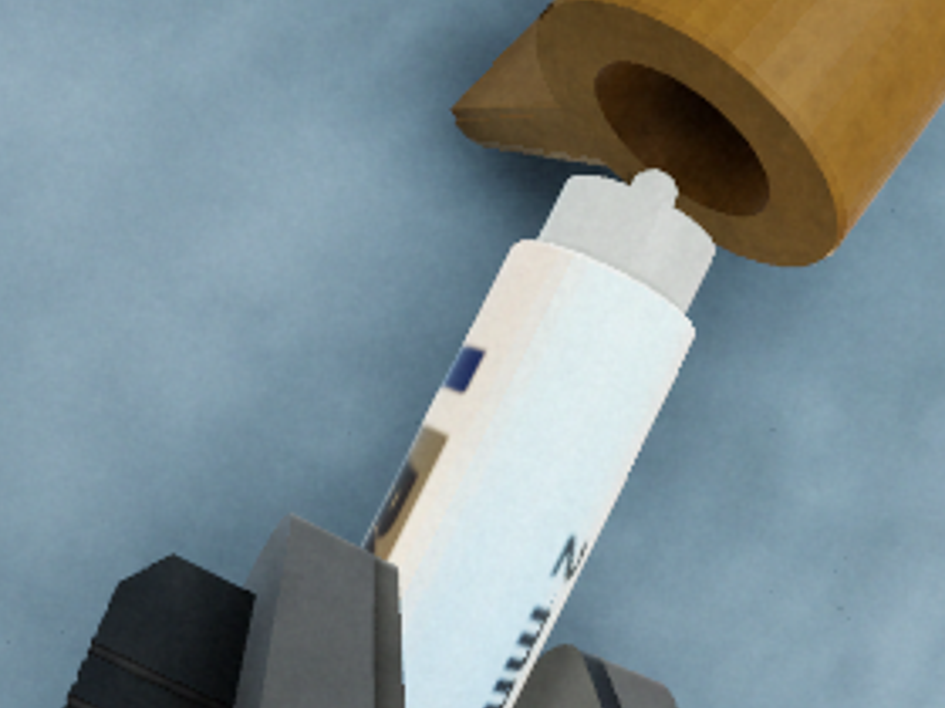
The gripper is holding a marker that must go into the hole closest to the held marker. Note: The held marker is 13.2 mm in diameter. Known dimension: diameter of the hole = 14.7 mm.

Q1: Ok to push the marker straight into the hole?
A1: Not yet. Tilt the marker's back end 13° to the left and 3° toward the viewer, pivoting on its leading end. Then guide it straight in.
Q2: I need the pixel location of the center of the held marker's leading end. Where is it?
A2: (663, 173)
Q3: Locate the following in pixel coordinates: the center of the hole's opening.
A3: (680, 141)
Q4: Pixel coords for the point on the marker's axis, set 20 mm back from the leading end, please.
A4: (529, 440)
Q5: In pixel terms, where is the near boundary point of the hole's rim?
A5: (711, 103)
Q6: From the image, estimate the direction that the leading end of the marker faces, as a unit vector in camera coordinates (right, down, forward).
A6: [0.44, -0.89, 0.10]
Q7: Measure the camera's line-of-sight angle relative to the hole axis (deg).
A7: 65
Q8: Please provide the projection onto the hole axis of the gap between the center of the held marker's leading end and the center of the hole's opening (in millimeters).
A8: 3
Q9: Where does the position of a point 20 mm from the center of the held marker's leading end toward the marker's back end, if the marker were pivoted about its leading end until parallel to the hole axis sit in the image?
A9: (472, 401)
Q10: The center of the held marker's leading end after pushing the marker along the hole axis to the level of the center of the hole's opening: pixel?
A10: (685, 146)
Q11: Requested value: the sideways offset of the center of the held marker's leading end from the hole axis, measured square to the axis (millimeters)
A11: 1
